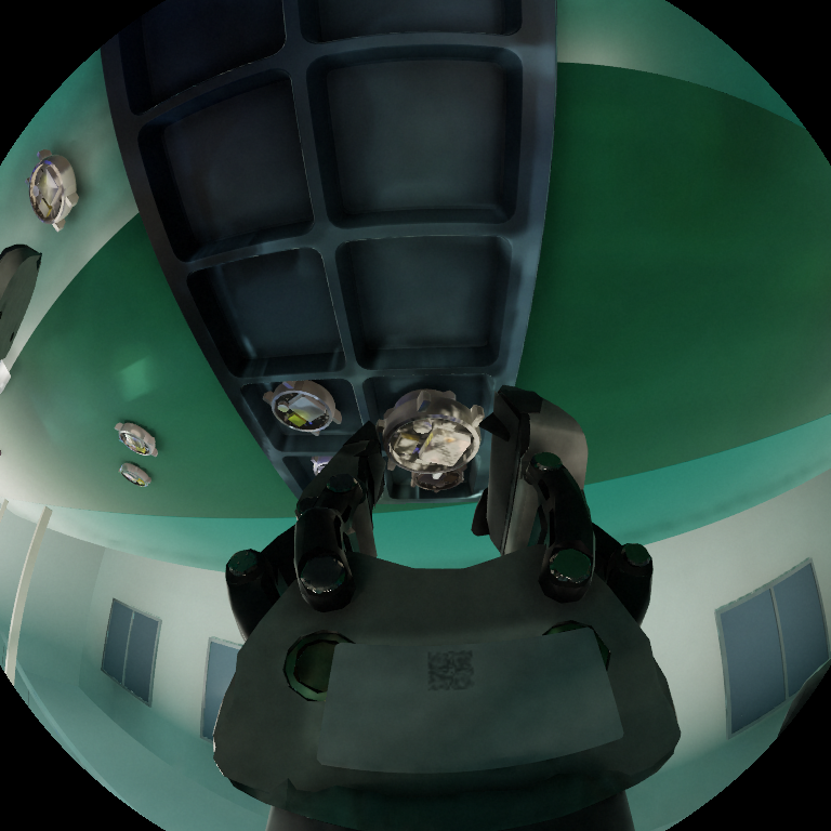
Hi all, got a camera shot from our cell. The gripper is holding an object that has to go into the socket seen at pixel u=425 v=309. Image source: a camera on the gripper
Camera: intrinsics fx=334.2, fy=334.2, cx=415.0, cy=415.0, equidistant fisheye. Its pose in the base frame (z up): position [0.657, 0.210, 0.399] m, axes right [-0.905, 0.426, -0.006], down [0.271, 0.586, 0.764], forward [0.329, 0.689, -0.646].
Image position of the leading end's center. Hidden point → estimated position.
(431, 428)
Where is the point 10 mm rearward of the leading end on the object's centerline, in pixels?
(432, 448)
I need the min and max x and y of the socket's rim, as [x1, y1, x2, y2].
[333, 236, 512, 370]
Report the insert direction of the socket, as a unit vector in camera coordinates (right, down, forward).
[0.01, -0.76, 0.65]
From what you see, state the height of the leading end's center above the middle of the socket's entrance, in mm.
33.3 mm
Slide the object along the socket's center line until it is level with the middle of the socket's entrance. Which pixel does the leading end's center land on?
(429, 370)
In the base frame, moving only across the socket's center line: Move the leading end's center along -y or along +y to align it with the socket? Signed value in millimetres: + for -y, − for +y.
30.7
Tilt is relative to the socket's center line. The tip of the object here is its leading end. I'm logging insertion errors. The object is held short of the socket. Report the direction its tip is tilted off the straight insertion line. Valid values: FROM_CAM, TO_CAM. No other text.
FROM_CAM
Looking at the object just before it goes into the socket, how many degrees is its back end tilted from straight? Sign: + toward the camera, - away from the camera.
+3°
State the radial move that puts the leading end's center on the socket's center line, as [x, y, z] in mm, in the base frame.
[-11.9, -30.7, 0.0]
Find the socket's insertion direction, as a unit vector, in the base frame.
[0.00, 0.00, -1.00]
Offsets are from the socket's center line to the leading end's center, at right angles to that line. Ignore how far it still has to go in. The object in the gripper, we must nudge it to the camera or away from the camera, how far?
To the camera, 32.9 mm.
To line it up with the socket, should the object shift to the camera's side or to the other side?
the camera's side
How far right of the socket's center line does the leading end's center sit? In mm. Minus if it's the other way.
0.6
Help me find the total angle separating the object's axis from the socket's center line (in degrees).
4°
